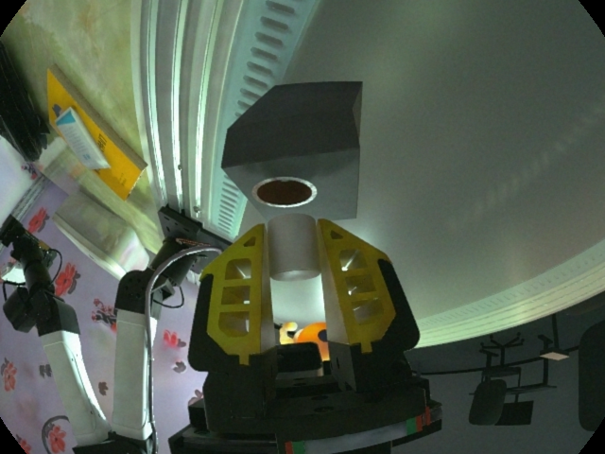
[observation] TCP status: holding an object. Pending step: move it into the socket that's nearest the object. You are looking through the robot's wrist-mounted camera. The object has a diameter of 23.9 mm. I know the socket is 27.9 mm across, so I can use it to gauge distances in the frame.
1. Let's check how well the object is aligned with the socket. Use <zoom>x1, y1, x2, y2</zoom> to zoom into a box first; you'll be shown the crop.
<zoom>200, 150, 370, 320</zoom>
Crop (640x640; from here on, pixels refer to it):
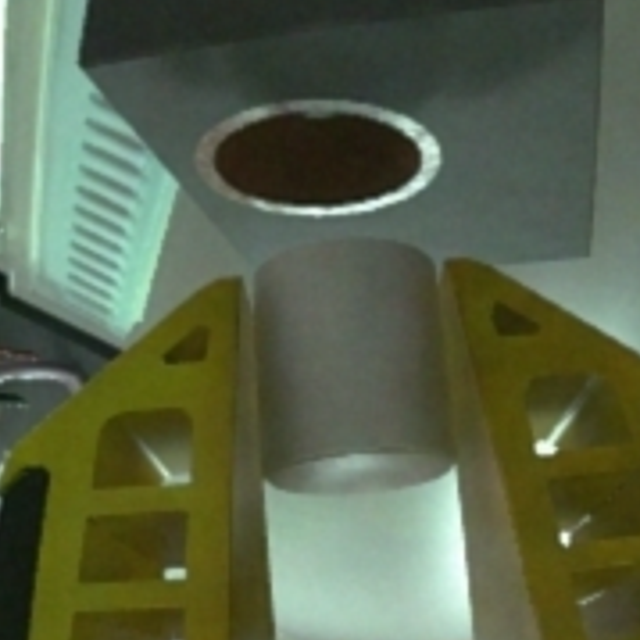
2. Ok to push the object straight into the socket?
Not yet. Swing the object's back end 3° left and 4° away from the camera, pivoting on its leading end. Shift the object 3.4 mm left and 3.3 mm towards the camera. Then guide it straight in.
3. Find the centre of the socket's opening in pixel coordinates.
(317, 164)
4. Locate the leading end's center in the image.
(344, 279)
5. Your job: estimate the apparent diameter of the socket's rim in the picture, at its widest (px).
210 px
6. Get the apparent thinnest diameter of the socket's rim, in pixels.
98 px
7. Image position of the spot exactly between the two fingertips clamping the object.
(344, 286)
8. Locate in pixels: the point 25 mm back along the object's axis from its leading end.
(360, 468)
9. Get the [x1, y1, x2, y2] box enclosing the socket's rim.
[213, 110, 423, 208]
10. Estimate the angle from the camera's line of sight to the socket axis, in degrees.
62°
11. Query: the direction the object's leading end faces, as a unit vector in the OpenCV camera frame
[-0.09, -0.91, 0.40]
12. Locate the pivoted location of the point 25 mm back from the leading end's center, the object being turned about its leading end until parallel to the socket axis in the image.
(348, 471)
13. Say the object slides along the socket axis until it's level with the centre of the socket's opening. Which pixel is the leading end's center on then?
(342, 175)
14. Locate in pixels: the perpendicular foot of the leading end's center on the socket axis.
(318, 271)
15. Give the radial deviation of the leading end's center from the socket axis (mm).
4.7 mm
